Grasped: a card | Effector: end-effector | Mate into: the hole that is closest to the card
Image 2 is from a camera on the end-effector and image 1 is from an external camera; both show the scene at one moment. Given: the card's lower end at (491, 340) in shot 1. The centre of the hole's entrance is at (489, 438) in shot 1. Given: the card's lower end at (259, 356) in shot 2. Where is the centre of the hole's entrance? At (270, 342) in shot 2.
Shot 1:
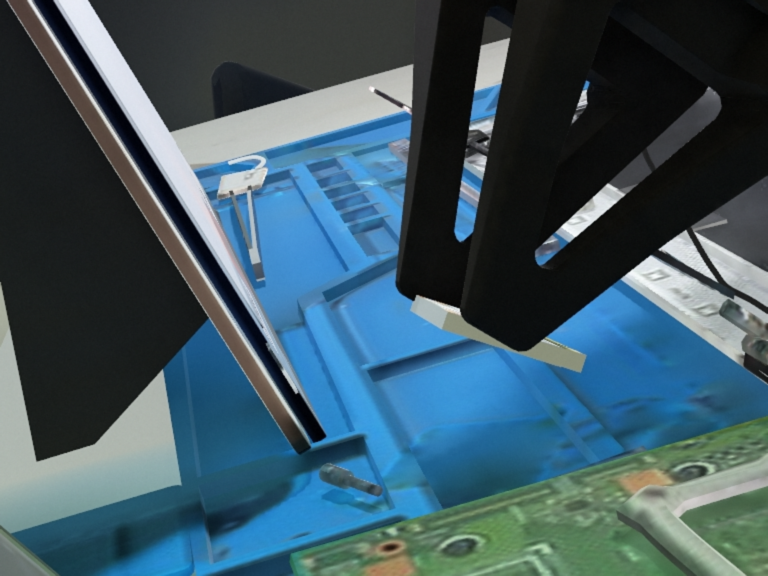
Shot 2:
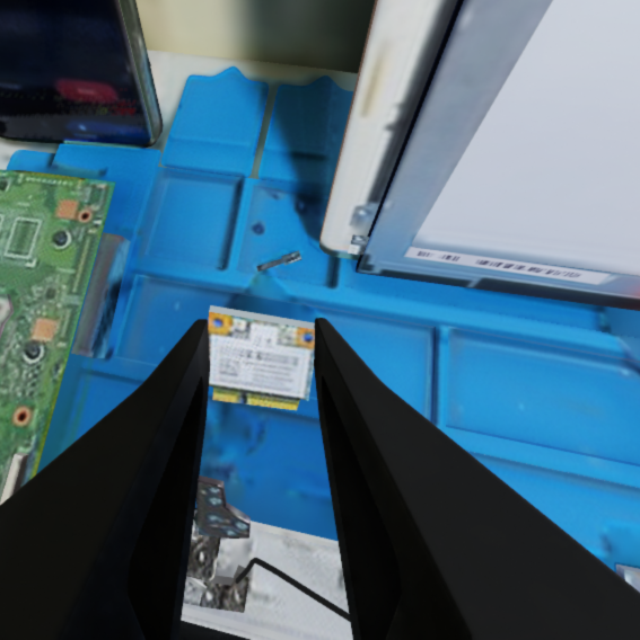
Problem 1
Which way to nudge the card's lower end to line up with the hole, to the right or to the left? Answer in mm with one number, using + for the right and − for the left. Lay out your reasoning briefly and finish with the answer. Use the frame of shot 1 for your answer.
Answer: Leading end at (491, 340), hole at (489, 438)
Gap along the axis ≈ 20.0 mm
Pushed straight in, it lands at (512, 434)
Its miss has a component of 23.7 px to the right
Scale that way ≈ 5.14 px/mm
Offset = 23.7 / 5.14 = 4.6 mm
Answer: -4.6
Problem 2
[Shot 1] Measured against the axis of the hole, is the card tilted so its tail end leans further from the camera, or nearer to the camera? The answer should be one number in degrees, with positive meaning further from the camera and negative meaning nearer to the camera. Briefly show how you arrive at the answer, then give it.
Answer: If it were straight, the card would be seen about 69° from end-on
It's seen about 87° from end-on
Its tail end leans 87 - 69 = 18° further from the camera, so its leading end points nearer to the camera
Answer: +18
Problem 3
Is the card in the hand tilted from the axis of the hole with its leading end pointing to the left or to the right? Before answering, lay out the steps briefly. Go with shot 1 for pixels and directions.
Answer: Leading end at (491, 340)
10 mm back along its center line: (508, 290)
If it were straight, that would be at (480, 292)
The difference has a component of 27.8 px to the right
At about 5.3 px/mm, that's 27.8 / 5.3 = 5.2 mm
Its tail end leans asin(5.2 / 10) = 31° that way, so its leading end points to the left
Answer: left
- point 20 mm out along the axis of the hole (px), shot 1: (467, 344)
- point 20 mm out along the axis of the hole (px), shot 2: (267, 341)
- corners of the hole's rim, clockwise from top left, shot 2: (135, 273), (436, 326), (433, 424), (111, 357)
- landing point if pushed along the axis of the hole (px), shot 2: (263, 354)
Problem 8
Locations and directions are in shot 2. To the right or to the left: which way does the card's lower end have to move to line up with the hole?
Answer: right
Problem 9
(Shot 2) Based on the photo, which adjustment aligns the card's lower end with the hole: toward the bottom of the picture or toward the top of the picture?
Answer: up
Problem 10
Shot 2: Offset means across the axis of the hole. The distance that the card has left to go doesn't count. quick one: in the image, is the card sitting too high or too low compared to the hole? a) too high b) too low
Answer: b
